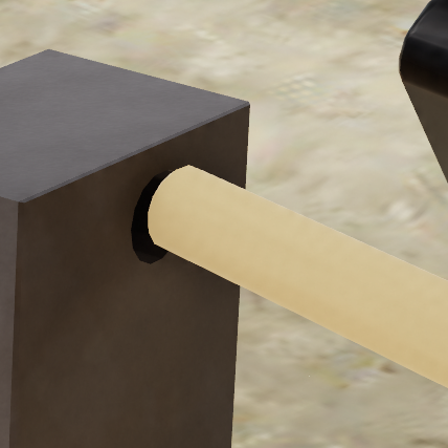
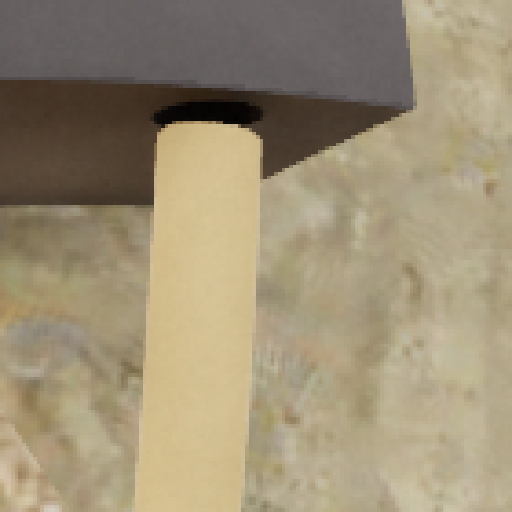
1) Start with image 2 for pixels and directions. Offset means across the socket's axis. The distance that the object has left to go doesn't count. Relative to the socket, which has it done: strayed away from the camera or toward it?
toward
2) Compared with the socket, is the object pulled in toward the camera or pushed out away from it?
Pulled in
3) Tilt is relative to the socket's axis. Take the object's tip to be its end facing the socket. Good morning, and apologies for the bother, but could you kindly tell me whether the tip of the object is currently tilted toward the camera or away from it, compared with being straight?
Toward
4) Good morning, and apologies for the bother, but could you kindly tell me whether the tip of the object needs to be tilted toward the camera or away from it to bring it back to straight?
Away
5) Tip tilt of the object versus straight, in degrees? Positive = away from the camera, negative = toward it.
-4.9°
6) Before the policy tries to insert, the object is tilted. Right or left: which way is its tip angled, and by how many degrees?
Right, 4.7 degrees
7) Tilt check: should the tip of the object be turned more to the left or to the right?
left
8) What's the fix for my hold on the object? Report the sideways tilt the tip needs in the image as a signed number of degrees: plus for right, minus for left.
-4.7°
